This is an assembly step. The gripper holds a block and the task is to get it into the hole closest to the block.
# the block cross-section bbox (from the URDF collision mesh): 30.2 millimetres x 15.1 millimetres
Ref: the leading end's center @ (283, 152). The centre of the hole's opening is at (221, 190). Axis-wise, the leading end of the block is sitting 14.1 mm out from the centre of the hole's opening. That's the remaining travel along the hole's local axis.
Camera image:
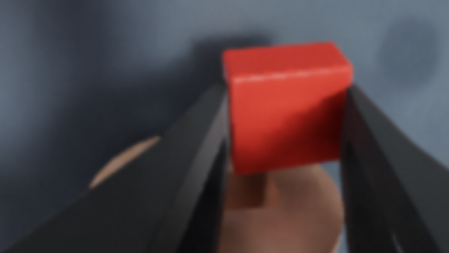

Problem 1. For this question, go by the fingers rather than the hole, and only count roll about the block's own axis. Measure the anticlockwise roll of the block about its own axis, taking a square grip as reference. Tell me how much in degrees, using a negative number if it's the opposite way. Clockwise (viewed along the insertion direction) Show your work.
Across its leading end, its midline runs from (230, 159) to (333, 145)
Square in the fingers, that would run from (230, 151) to (336, 152)
So it's rolled about 14° anticlockwise
So: 14

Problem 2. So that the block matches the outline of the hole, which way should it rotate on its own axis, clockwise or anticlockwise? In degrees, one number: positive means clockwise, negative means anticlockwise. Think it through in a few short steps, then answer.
Across its leading end, its midline runs from (230, 159) to (333, 145)
Matched to the hole, that would run from (231, 161) to (333, 143)
So it's rolled about 2° clockwise
So: -2

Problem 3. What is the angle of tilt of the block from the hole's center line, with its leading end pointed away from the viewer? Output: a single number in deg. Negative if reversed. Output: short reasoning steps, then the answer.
If it were straight, the block would be seen about 57° from end-on
It's seen about 50° from end-on
Its tail end leans 57 - 50 = 7° toward the viewer, so its leading end points away from the viewer
So: 7

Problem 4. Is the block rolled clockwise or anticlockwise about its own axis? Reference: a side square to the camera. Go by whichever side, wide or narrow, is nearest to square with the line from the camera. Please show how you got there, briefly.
Across its leading end, its midline runs from (230, 159) to (333, 145)
Square to the camera, that would run from (230, 150) to (336, 153)
So it's rolled about 15° anticlockwise
So: Anticlockwise

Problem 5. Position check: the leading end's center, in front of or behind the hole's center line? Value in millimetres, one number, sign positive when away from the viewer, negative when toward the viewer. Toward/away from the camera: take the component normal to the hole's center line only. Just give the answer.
2.0

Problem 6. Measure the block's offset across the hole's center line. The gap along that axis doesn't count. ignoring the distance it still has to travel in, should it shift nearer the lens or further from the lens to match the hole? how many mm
nearer the lens, 2.0 mm

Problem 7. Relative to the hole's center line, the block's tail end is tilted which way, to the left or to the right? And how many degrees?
Left, 6°
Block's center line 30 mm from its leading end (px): (286, 57)
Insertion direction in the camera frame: [-0.14, 0.90, 0.41]
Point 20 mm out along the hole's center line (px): (226, 131)
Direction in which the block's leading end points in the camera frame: [-0.03, 0.85, 0.53]
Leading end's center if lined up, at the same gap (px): (225, 149)
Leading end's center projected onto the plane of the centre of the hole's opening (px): (277, 191)
